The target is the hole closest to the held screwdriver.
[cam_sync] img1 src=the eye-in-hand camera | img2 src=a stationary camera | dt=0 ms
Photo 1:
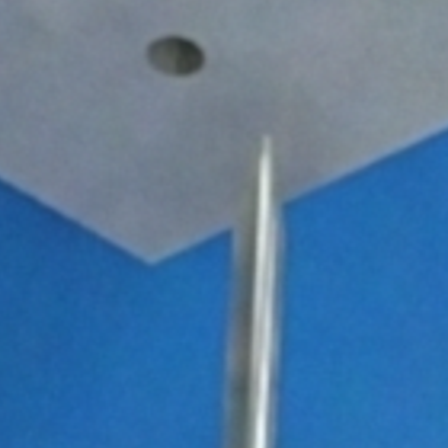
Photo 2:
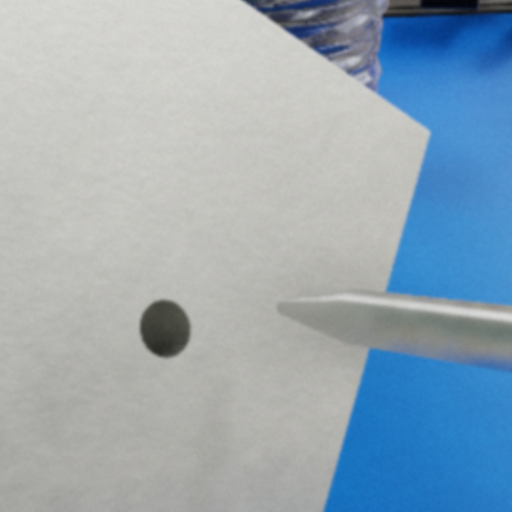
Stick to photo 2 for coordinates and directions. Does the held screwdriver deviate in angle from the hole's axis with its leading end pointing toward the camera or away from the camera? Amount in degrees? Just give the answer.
toward, 3°
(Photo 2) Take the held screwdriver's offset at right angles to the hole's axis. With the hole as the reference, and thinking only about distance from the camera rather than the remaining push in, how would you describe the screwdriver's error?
Further from the camera than the target
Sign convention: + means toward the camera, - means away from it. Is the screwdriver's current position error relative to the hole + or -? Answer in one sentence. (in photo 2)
The error is -.
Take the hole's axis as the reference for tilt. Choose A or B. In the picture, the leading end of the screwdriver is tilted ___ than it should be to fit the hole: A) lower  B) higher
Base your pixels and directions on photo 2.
B
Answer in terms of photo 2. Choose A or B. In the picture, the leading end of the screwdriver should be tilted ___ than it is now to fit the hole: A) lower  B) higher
A
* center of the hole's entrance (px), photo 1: (175, 56)
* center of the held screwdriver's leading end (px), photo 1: (264, 139)
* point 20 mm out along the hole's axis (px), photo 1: (163, 246)
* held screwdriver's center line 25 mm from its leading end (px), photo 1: (249, 399)
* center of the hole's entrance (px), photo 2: (165, 328)
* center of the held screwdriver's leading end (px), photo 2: (282, 306)
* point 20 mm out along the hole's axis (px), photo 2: (297, 307)
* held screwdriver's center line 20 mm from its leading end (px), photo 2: (460, 331)
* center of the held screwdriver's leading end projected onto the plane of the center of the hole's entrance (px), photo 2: (240, 313)
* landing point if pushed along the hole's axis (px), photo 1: (266, 77)
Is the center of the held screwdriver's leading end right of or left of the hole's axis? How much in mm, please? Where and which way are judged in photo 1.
right, 9 mm
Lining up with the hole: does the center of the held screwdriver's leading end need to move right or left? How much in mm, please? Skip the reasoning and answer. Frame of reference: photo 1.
left, 9 mm
